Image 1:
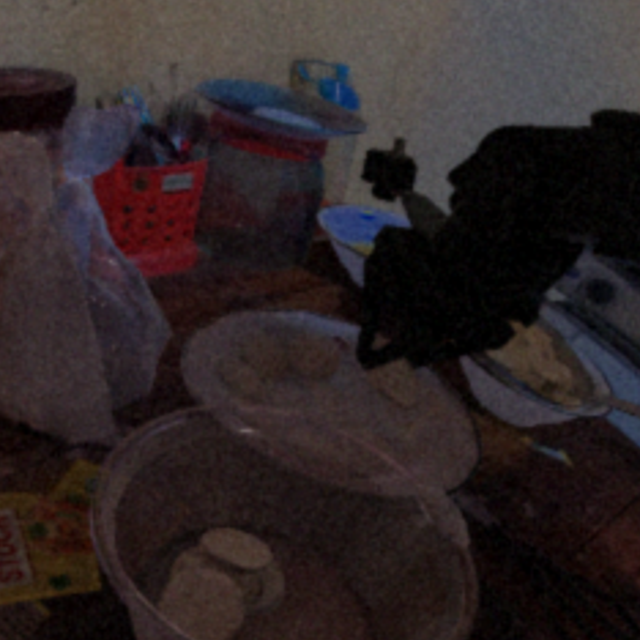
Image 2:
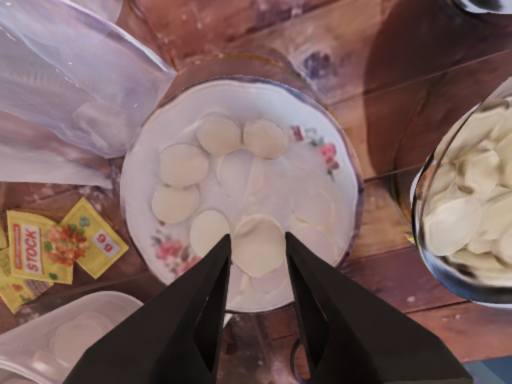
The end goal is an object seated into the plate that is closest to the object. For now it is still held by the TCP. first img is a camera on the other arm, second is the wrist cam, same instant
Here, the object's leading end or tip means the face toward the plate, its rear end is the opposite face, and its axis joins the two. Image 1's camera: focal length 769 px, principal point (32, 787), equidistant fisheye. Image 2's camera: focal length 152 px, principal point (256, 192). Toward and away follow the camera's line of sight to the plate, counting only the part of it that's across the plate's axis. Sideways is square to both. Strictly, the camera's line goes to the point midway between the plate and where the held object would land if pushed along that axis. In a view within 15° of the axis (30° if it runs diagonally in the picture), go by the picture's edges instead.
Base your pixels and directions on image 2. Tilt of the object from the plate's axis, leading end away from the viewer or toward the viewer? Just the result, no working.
toward

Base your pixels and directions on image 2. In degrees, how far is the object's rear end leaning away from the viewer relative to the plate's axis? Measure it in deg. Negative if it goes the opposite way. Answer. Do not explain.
19

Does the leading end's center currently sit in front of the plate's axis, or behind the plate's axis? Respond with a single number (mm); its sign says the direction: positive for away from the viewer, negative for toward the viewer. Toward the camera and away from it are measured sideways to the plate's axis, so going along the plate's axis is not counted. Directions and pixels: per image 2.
10

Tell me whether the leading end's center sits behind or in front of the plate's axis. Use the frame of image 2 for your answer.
behind
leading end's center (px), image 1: (387, 374)
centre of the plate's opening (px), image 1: (341, 394)
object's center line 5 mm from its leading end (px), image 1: (391, 370)
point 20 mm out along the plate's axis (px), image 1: (349, 372)
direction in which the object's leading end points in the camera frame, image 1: [-0.10, 0.12, 0.99]
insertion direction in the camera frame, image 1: [0.00, 0.43, 0.90]
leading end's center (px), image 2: (258, 246)
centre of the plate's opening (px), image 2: (238, 214)
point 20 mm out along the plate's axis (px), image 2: (234, 222)
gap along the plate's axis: 29 mm
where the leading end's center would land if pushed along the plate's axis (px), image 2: (259, 231)
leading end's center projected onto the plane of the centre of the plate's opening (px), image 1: (375, 406)
